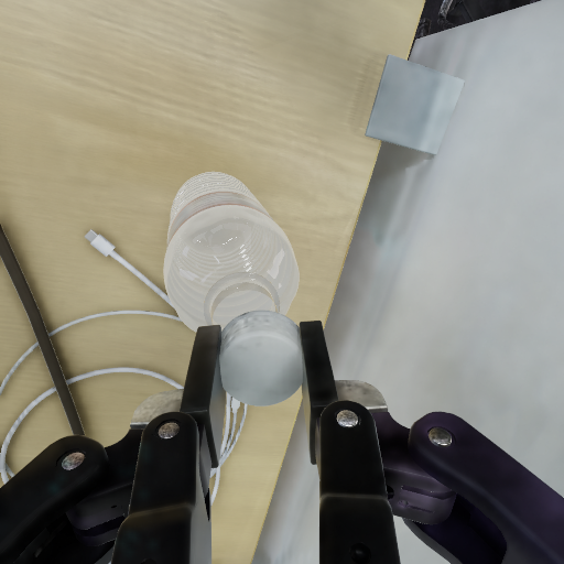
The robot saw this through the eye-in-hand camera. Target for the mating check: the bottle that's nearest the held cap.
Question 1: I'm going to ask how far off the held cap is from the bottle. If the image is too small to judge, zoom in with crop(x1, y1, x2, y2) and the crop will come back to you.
crop(160, 230, 370, 440)
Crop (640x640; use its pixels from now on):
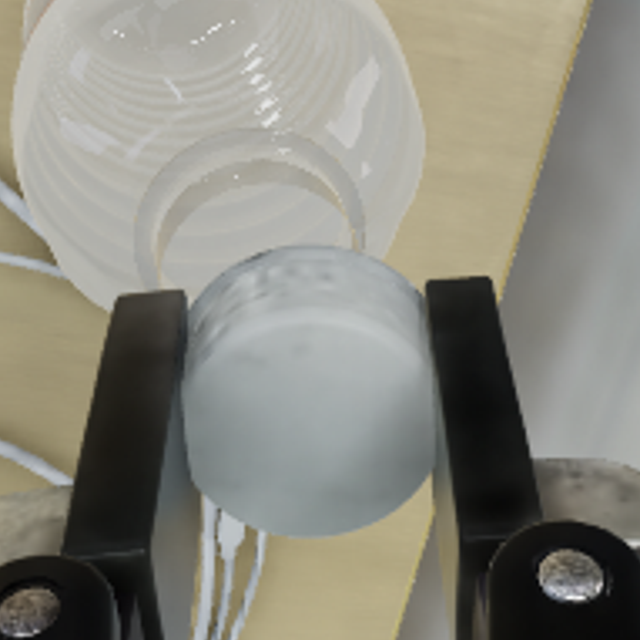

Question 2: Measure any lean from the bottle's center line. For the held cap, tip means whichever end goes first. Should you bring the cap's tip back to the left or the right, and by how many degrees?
The left, 9°

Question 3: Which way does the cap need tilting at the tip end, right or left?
Left

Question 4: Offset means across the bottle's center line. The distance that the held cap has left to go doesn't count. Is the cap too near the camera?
Yes

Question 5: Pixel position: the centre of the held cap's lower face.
(310, 365)

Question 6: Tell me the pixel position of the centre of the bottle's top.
(254, 251)

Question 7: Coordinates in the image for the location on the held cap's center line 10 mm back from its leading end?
(310, 419)

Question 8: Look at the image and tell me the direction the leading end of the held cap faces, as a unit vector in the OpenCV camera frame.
[-0.05, -0.38, 0.92]

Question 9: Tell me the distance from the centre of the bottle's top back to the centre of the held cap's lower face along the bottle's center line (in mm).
31.7 mm

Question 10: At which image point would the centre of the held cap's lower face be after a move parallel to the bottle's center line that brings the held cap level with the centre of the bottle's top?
(268, 237)

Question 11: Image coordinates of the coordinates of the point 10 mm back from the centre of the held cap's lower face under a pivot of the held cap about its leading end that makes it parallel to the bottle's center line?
(327, 418)
